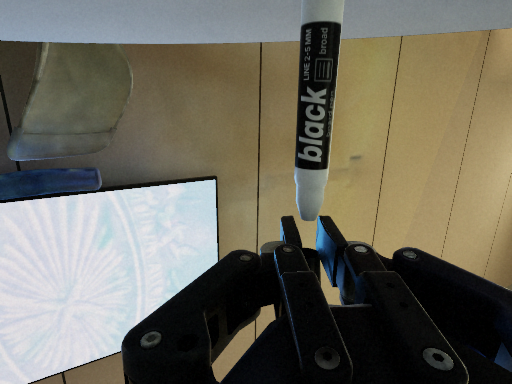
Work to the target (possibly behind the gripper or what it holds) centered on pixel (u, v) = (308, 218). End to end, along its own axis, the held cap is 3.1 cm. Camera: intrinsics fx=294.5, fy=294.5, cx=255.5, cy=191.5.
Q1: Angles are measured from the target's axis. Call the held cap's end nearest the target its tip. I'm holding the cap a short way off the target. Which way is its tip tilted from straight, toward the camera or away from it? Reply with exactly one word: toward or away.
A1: away
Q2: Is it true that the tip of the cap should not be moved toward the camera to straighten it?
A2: No
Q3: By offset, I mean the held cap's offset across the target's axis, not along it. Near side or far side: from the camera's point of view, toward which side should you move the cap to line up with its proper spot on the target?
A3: Far side
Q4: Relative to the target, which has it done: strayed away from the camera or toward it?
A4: toward
